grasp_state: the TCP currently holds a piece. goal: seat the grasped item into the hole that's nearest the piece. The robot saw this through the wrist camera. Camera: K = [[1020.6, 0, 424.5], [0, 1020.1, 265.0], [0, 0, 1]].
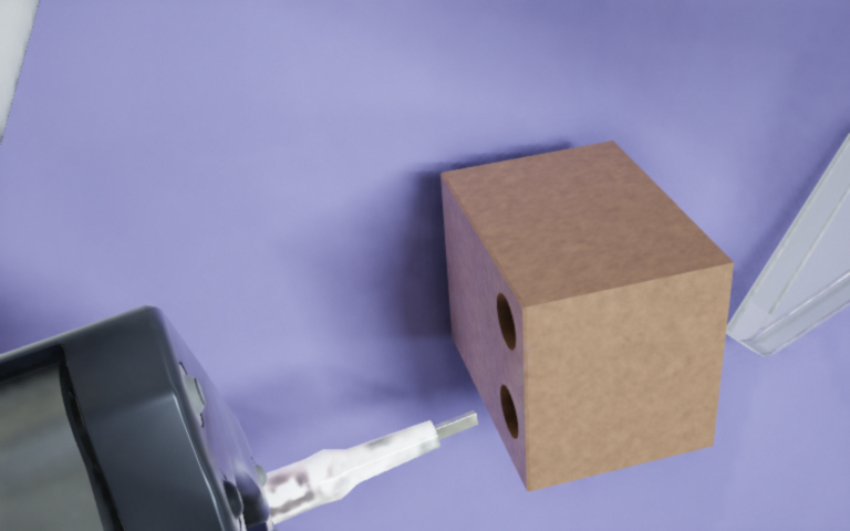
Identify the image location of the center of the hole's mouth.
(509, 411)
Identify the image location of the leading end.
(476, 417)
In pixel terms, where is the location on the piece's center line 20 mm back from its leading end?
(376, 456)
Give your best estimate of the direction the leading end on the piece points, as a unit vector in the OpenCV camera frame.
[0.92, -0.33, 0.19]
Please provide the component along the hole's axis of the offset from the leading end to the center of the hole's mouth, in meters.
0.0057
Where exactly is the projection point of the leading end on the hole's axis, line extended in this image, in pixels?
(479, 418)
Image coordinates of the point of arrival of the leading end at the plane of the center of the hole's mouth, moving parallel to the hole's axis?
(505, 410)
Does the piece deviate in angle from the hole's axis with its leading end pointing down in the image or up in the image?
Up
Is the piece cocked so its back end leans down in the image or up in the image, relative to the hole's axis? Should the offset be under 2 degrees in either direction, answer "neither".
Down
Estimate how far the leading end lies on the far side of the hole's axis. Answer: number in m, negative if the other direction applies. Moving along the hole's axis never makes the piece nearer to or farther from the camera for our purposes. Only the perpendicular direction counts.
+0.0028
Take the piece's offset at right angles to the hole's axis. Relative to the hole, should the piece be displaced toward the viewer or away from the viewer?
Toward the viewer
